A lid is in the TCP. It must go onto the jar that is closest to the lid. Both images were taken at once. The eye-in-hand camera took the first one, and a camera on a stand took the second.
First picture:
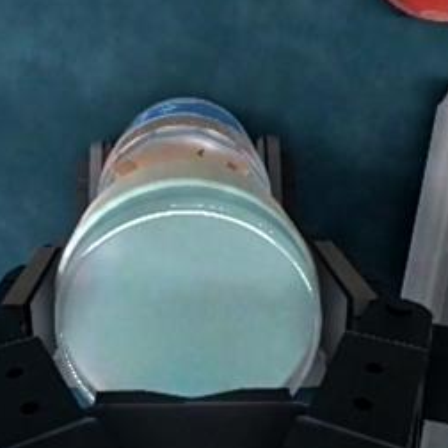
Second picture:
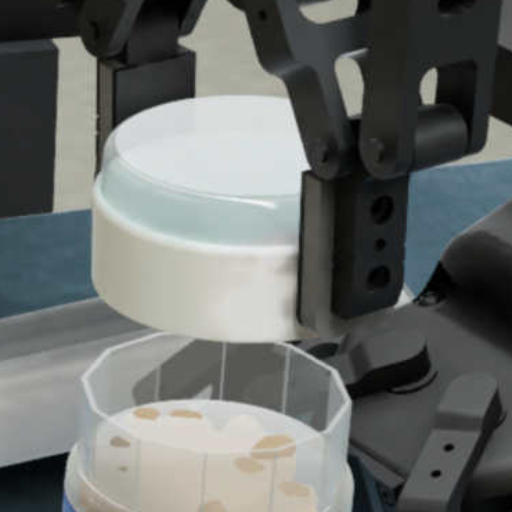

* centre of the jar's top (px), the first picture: [183, 221]
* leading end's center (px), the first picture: [184, 272]
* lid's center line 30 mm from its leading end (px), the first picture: [187, 325]
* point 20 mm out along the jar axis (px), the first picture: [183, 244]
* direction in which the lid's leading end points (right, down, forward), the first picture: [0.02, -0.21, 0.98]
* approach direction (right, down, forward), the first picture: [0.04, -0.23, 0.97]
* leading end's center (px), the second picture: [243, 278]
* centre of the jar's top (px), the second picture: [215, 388]
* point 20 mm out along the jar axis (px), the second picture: [220, 308]
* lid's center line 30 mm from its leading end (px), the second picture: [247, 153]
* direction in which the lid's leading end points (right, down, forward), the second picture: [-0.02, 0.90, 0.44]
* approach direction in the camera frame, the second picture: [-0.04, 0.89, 0.46]
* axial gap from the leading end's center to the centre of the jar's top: 25.9 mm
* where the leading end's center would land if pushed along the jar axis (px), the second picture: [236, 381]
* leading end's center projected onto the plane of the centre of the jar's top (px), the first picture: [184, 239]

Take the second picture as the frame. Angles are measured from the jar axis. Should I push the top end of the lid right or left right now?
Right

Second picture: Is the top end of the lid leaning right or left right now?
Left

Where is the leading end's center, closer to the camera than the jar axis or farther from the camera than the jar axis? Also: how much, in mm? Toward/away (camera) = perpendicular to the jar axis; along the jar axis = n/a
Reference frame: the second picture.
farther, 4.0 mm

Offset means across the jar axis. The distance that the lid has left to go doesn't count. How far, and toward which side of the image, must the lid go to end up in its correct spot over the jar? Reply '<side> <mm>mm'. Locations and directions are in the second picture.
left 4.8mm

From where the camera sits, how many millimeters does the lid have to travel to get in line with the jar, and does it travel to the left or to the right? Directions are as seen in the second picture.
4.8 mm, to the left

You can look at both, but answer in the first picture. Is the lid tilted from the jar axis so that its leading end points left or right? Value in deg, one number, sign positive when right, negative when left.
-1

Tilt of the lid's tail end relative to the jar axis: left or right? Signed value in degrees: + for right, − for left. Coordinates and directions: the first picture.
1
